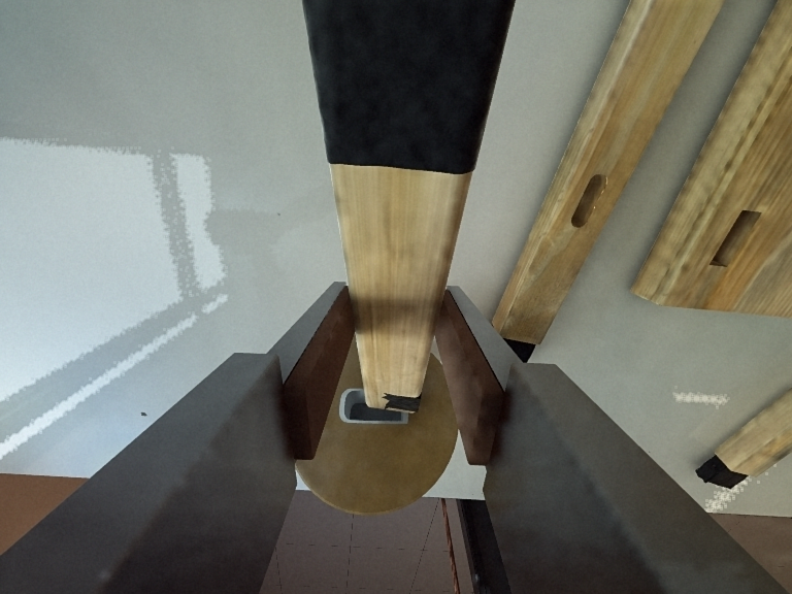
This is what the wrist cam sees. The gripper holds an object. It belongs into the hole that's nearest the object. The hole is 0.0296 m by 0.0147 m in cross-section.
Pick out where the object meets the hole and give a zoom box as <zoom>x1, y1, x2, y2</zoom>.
<zoom>300, 260, 480, 440</zoom>
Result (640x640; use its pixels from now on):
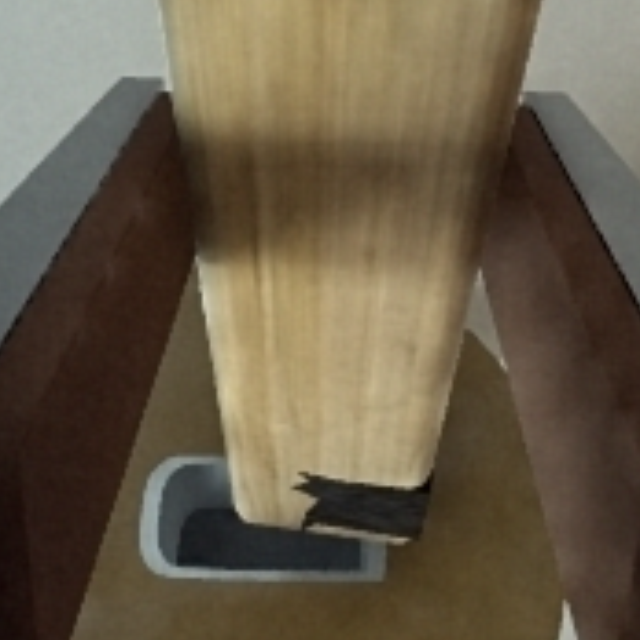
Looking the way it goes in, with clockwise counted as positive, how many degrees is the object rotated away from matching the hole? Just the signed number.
+7
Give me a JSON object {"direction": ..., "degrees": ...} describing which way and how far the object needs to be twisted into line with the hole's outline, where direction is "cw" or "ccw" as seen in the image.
{"direction": "ccw", "degrees": 7}
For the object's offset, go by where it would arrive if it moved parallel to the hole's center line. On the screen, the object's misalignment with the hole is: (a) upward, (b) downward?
(a) upward
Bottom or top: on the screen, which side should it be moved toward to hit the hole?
bottom
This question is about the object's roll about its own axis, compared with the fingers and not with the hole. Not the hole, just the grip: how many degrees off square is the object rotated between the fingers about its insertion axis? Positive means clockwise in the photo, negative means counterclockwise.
6°
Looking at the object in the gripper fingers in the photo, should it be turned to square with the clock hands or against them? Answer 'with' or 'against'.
against
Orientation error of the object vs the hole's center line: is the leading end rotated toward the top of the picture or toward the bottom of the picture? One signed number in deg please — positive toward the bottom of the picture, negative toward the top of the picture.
6
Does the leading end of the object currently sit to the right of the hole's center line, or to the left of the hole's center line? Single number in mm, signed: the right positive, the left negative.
9.0
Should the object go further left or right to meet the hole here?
left
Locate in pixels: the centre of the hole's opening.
(263, 514)
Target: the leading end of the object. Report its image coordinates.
(328, 500)
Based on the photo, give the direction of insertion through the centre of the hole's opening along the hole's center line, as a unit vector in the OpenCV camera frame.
[-0.03, 0.59, 0.80]
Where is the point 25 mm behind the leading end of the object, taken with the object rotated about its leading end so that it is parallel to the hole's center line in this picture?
(331, 442)
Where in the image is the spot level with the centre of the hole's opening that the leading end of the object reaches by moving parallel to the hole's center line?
(327, 504)
